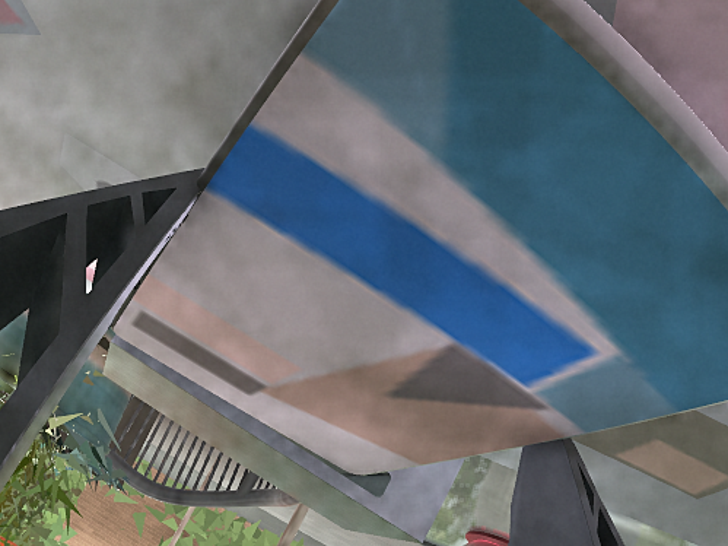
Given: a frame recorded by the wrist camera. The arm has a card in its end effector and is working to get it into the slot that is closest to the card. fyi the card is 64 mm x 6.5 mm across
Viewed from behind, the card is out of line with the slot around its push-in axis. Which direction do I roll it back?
Clockwise
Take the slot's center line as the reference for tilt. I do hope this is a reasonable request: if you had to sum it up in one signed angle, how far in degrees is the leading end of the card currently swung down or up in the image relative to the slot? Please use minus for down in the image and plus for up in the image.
-2°
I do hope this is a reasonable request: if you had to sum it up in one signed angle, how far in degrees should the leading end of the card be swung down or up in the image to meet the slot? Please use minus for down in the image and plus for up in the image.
+2°
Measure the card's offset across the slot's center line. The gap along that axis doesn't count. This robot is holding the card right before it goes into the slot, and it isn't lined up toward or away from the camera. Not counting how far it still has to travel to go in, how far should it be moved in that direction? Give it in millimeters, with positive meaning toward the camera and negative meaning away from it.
-13 mm
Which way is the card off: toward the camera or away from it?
Toward the camera, 13 mm.
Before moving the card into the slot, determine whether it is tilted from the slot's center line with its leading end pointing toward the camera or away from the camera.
Toward
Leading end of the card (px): [242, 396]
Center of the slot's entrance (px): [284, 420]
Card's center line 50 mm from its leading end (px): [365, 332]
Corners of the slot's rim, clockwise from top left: [181, 335], [393, 475], [380, 499], [165, 359]
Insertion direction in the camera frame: [-0.24, 0.17, 0.96]
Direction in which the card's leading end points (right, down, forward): [-0.36, 0.24, 0.90]
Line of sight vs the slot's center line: 18 degrees
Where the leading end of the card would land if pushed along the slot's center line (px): [223, 404]
